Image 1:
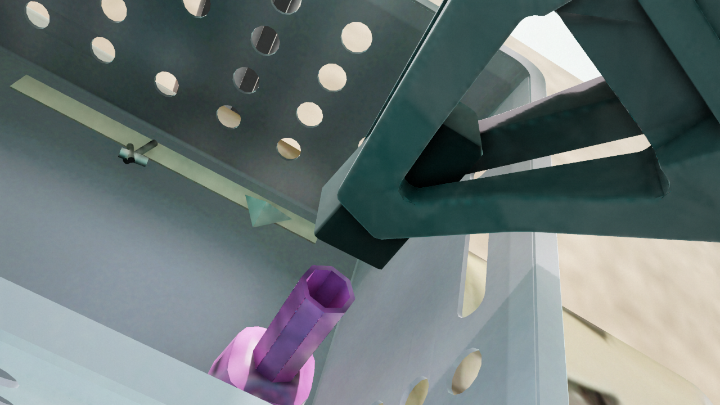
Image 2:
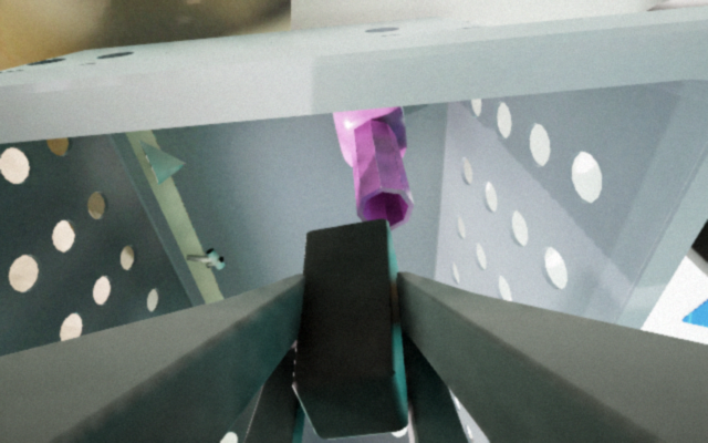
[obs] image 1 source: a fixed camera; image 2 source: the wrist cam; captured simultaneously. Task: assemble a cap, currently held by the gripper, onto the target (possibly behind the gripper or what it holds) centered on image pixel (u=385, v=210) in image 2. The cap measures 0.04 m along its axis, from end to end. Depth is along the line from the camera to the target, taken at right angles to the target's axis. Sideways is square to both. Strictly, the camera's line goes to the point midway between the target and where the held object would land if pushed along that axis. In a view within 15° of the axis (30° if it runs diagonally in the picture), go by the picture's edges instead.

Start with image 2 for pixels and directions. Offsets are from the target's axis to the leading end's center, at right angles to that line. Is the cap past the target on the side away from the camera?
Yes
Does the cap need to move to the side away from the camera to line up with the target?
No
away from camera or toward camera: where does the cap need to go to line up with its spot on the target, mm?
toward camera, 1.9 mm
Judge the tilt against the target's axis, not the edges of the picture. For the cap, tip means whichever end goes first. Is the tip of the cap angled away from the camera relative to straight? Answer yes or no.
yes
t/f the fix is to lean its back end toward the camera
false
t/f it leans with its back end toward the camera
true
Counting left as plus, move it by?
-9.2 mm
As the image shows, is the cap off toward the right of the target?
No
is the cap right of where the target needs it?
no
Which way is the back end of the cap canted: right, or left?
It's canted left.
